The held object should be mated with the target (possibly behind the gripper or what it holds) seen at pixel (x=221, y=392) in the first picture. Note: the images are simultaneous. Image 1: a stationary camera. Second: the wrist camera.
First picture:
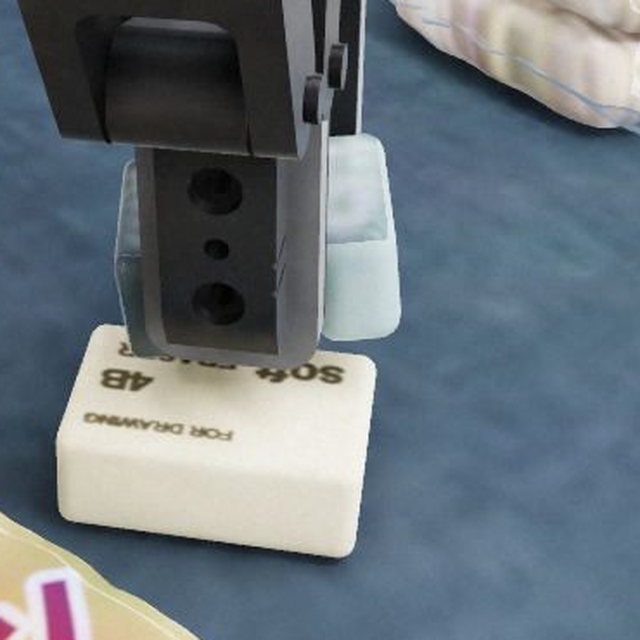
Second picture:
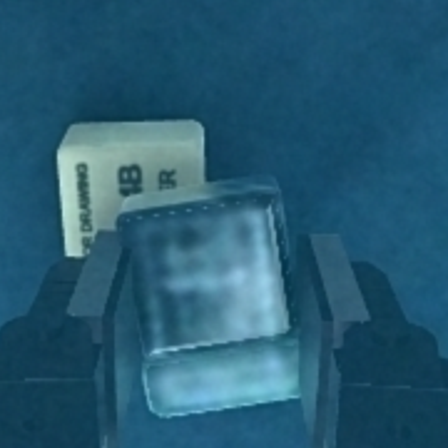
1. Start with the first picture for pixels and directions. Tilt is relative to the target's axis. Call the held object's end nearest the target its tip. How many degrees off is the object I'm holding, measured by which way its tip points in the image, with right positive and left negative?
9°
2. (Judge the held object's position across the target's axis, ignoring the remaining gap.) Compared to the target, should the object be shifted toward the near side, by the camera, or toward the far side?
Toward the near side, 14.1 mm.
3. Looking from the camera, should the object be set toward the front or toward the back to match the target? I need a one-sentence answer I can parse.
It should be set toward the front.
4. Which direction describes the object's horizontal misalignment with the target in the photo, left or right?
Right
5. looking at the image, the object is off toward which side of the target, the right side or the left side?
the right side
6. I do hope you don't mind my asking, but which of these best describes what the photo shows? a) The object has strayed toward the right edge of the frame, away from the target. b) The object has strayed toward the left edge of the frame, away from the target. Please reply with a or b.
a
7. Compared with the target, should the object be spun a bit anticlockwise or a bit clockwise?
clockwise
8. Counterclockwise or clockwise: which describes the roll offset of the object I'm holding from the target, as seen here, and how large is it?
Counterclockwise, 8°.
